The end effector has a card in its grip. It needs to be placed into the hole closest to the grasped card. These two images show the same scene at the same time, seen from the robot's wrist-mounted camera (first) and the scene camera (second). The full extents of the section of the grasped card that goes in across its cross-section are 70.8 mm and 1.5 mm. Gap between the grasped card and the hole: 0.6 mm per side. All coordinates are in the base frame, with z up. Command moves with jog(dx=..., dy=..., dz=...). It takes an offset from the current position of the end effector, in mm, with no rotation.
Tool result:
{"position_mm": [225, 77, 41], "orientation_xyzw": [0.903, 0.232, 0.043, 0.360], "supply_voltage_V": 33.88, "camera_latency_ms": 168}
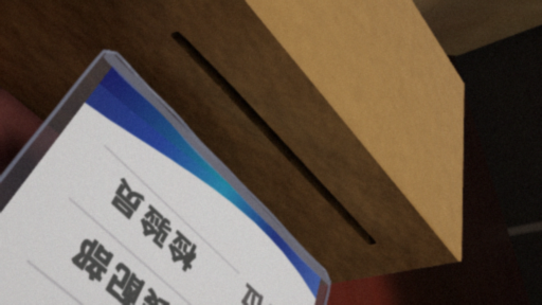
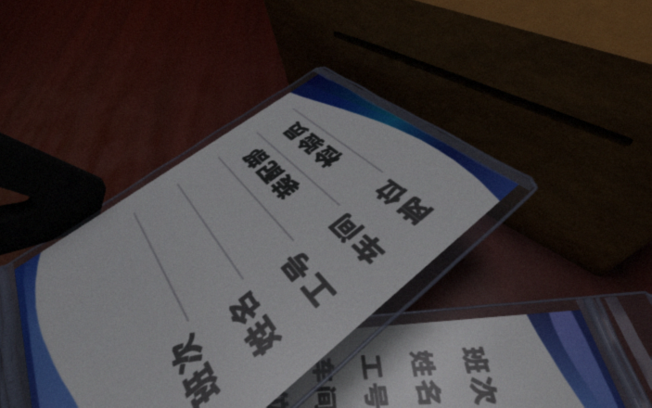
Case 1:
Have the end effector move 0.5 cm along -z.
jog(dx=0, dy=0, dz=-5)
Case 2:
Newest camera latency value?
168 ms
